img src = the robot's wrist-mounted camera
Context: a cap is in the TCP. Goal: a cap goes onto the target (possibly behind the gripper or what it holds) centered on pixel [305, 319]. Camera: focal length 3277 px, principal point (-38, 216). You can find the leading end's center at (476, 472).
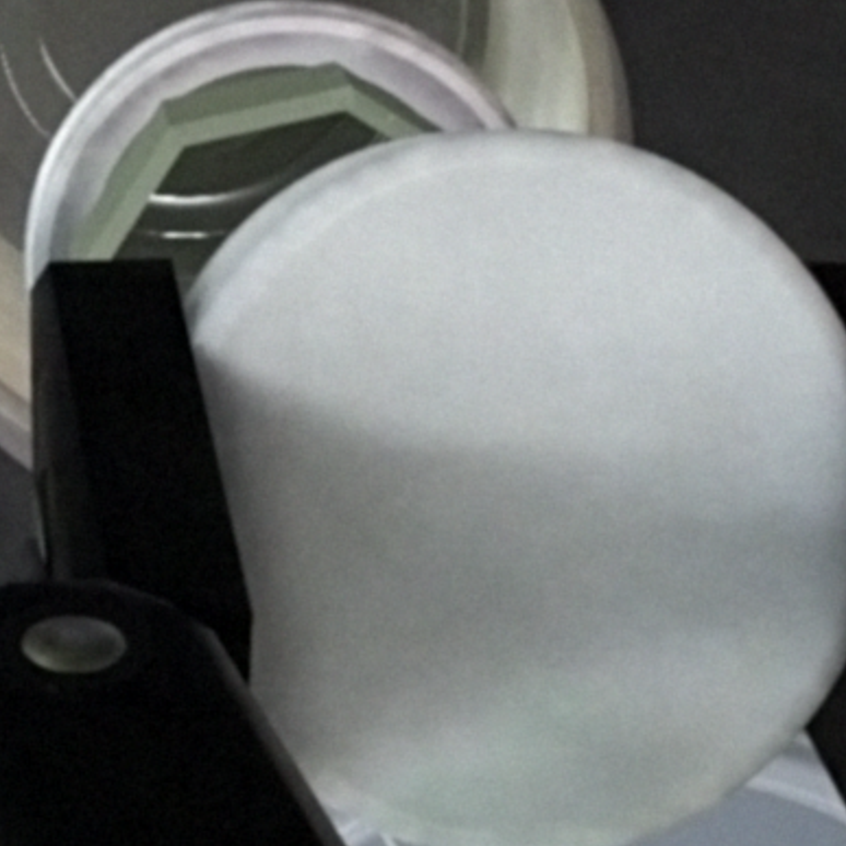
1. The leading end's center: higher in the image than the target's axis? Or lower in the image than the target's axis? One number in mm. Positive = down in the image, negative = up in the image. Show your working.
Leading end at (476, 472), target at (305, 319)
Gap along the axis ≈ 36.6 mm
Pushed straight on, it lands at (391, 309)
Its miss has a component of 9.7 px up in the image
Scale that way ≈ 15.84 px/mm
Offset = 9.7 / 15.84 = 0.6 mm
Answer: -0.6
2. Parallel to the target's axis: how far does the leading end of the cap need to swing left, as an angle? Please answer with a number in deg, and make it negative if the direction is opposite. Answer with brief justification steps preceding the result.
Leading end at (476, 472)
10 mm back along its center line: (511, 485)
If it were straight, that would be at (506, 529)
The difference has a component of 4.5 px right
At about 21.08 px/mm, that's 4.5 / 21.08 = 0.2 mm
Its back end leans asin(0.2 / 10) = 1° that way, so its leading end points left
Answer: -1
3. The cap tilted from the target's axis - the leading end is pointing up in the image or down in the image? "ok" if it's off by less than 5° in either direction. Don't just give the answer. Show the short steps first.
Leading end at (476, 472)
10 mm back along its center line: (511, 485)
If it were straight, that would be at (506, 529)
The difference has a component of 42.9 px up in the image
At about 20.27 px/mm, that's 42.9 / 20.27 = 2.1 mm
Its back end leans asin(2.1 / 10) = 12° that way, so its leading end points down in the image
Answer: Down
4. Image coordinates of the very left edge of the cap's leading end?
(133, 471)
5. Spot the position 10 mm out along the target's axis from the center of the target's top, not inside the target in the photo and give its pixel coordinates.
(321, 357)
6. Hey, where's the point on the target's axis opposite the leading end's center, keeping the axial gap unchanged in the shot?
(372, 483)
